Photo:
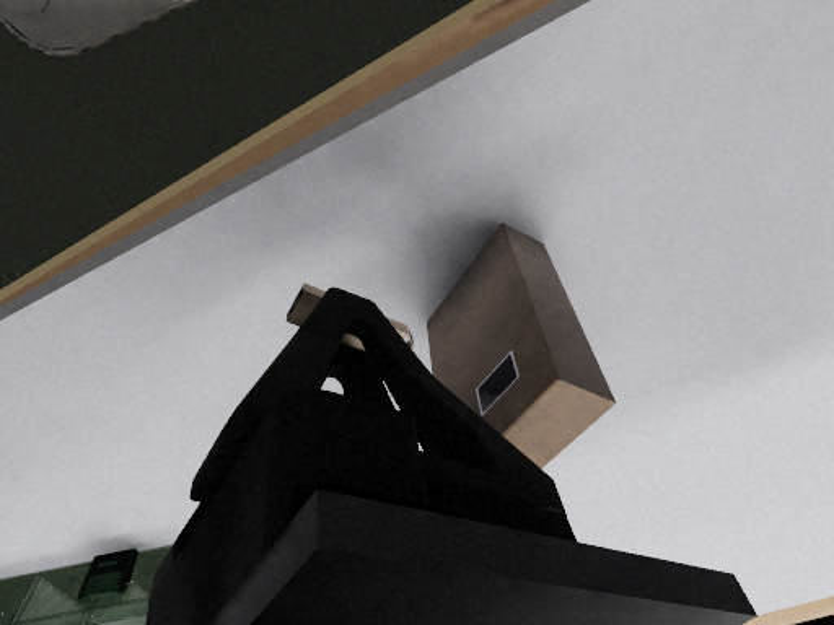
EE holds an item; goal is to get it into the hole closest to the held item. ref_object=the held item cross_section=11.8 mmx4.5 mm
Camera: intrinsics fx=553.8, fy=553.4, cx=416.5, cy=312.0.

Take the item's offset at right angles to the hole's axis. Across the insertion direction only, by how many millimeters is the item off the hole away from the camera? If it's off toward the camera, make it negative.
+10.4 mm
